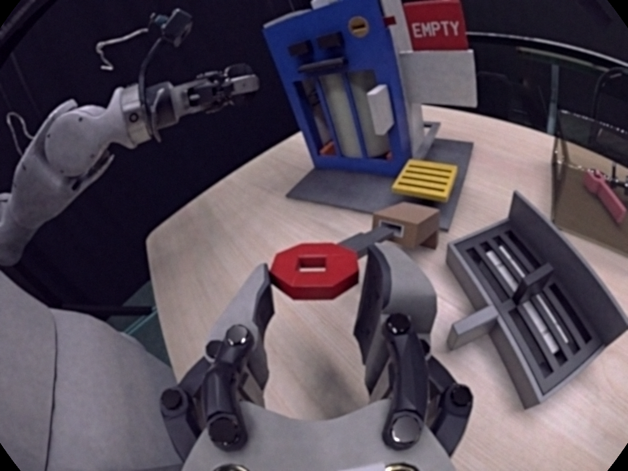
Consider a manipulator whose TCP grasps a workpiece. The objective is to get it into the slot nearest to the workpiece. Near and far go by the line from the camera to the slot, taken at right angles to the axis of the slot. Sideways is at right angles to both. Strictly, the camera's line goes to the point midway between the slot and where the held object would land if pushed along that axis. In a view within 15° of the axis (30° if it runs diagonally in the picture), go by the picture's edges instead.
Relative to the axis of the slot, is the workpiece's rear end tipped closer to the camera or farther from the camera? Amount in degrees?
farther, 8°

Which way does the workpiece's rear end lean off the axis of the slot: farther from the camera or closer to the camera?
farther
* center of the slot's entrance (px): (390, 228)
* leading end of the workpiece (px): (388, 230)
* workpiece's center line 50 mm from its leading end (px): (335, 257)
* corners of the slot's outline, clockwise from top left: (380, 220), (402, 226), (400, 236), (379, 230)
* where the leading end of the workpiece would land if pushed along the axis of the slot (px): (391, 228)
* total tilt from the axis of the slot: 8°
